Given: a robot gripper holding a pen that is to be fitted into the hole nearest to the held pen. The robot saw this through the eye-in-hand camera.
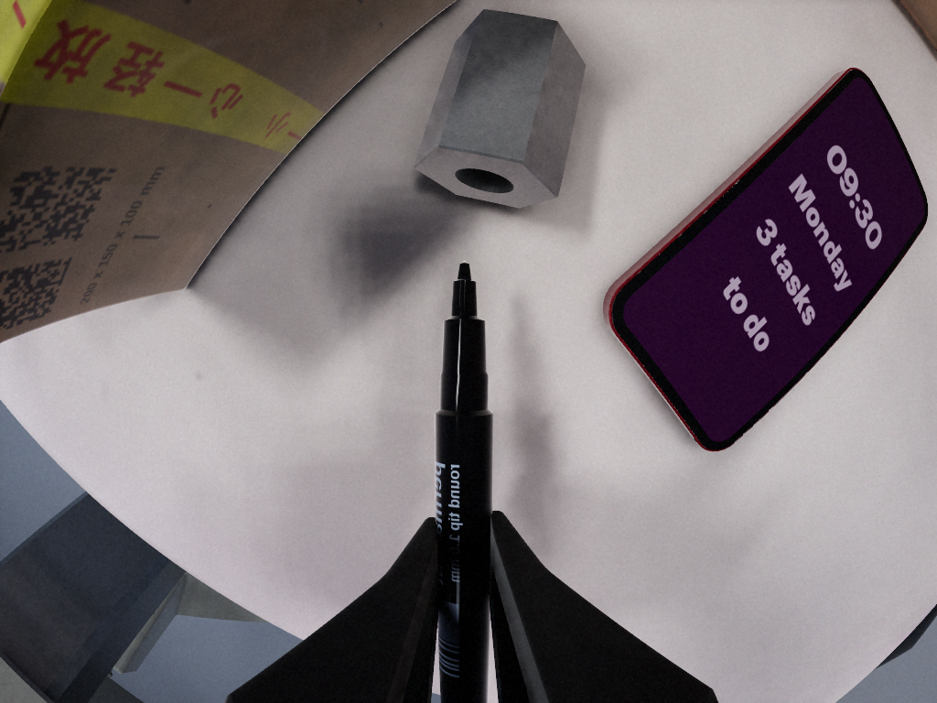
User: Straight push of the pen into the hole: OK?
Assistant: Not yet. Swing the pen's back end 14° left and 5° away from the camera, pivoting on its leading end. Shift the pen 3.6 mm toward the camera. Then guide it straight in.
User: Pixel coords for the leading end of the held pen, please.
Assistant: x=464, y=260
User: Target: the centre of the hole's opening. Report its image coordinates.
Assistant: x=484, y=181
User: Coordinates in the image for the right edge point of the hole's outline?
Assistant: x=513, y=189
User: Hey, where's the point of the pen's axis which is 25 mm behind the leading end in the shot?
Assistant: x=464, y=362
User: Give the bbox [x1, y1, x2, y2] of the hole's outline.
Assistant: [454, 168, 513, 193]
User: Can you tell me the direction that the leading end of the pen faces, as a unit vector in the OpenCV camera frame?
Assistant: [0.00, -1.00, 0.03]
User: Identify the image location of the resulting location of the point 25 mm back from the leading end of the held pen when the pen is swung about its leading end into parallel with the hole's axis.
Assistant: x=439, y=359
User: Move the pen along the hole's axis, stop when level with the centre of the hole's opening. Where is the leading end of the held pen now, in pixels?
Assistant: x=483, y=186
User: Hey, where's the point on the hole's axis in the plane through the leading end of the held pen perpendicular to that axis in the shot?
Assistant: x=464, y=257
